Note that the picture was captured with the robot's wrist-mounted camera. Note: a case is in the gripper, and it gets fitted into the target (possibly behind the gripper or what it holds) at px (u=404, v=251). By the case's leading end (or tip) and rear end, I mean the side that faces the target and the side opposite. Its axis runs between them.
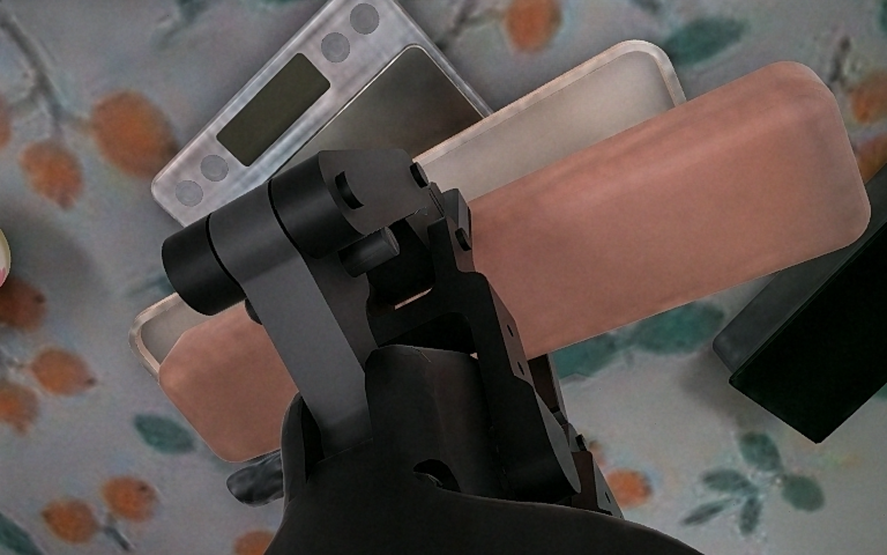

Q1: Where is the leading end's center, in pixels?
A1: [469, 282]
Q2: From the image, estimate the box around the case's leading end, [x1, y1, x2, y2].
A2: [167, 46, 862, 437]
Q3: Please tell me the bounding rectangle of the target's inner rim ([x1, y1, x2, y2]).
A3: [124, 38, 703, 426]
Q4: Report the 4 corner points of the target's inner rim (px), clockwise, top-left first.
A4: [124, 333], [650, 38], [703, 164], [202, 426]
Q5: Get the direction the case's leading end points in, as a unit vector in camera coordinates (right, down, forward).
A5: [0.15, -0.48, 0.86]
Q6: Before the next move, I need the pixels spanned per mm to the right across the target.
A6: 3.0
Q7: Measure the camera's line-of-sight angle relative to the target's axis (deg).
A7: 21.0 degrees
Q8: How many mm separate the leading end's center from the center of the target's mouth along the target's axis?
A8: 39.7 mm
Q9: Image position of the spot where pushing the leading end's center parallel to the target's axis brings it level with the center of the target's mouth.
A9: [460, 235]
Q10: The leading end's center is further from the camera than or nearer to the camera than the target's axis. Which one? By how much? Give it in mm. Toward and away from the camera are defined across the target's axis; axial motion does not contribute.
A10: Nearer, 4.2 mm
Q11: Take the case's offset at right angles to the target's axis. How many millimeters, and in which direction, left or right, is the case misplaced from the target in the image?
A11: 19.2 mm, right
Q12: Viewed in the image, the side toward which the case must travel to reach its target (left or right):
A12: Left
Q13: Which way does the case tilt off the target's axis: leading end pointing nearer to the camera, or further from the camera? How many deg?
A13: Nearer, 5.3 degrees
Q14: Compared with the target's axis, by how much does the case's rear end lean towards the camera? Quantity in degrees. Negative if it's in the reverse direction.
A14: -5.3
